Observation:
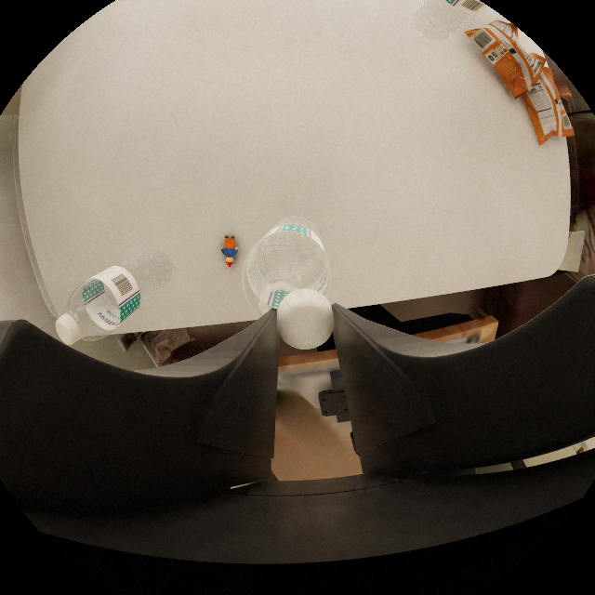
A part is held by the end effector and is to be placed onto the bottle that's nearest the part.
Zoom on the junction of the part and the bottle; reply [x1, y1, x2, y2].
[230, 240, 390, 400]
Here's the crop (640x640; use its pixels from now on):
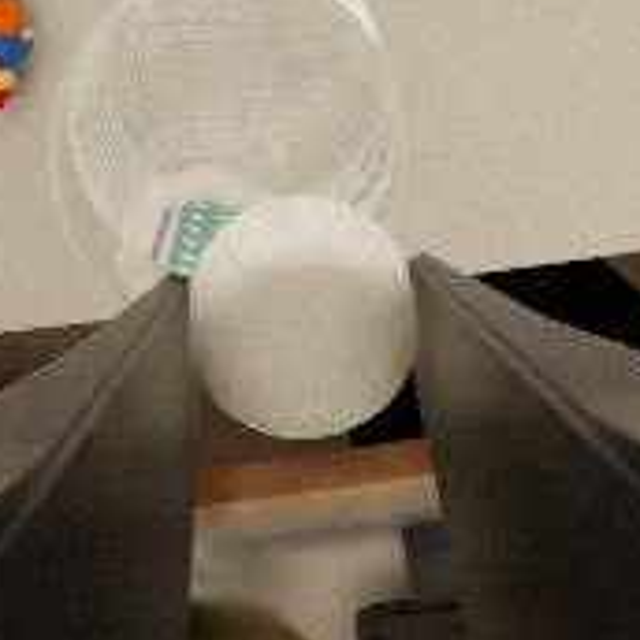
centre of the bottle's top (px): (201, 268)
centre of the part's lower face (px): (300, 301)
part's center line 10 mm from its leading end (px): (304, 336)
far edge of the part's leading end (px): (288, 397)
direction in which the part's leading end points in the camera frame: [-0.01, -0.35, 0.94]
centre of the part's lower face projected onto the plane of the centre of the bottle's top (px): (301, 283)
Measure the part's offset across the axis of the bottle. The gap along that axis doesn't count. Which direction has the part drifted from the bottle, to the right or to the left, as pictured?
It has drifted to the right.
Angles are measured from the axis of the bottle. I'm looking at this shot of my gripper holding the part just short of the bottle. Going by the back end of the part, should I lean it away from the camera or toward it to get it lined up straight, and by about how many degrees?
Away from the camera, 4°
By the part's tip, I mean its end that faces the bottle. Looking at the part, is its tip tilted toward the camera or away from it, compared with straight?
away
